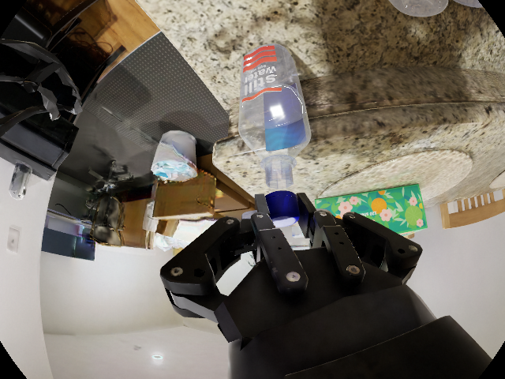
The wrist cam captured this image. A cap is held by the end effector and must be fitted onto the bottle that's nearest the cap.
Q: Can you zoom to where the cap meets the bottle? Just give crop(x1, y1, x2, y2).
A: crop(230, 150, 330, 250)
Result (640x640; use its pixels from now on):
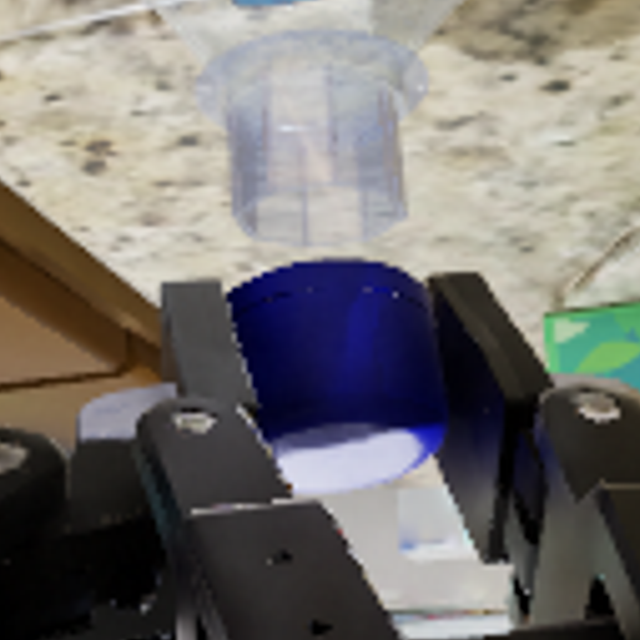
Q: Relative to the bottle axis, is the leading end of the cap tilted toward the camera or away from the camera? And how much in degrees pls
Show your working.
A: If it were straight, the cap would be seen about 72° from end-on
It's seen about 62° from end-on
Its rear end leans 72 - 62 = 10° toward the camera, so its leading end points away from the camera
Final answer: away, 10 deg
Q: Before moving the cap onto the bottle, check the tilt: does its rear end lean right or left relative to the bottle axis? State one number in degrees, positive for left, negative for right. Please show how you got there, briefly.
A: Leading end at (321, 314)
20 mm back along its center line: (336, 455)
If it were straight, that would be at (328, 464)
The difference has a component of 8.3 px right
At about 7.93 px/mm, that's 8.3 / 7.93 = 1.0 mm
Its rear end leans asin(1.0 / 20) = 3° that way, so its leading end points left
Final answer: -3
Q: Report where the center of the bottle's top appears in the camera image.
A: (320, 217)
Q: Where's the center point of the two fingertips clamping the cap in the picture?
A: (317, 353)
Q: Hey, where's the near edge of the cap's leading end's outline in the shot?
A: (316, 257)
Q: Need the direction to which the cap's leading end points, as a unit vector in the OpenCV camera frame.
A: [-0.03, -0.85, 0.52]
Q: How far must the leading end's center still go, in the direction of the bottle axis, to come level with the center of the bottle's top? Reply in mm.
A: 12.7 mm
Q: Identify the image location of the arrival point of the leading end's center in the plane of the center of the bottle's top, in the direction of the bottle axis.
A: (316, 225)
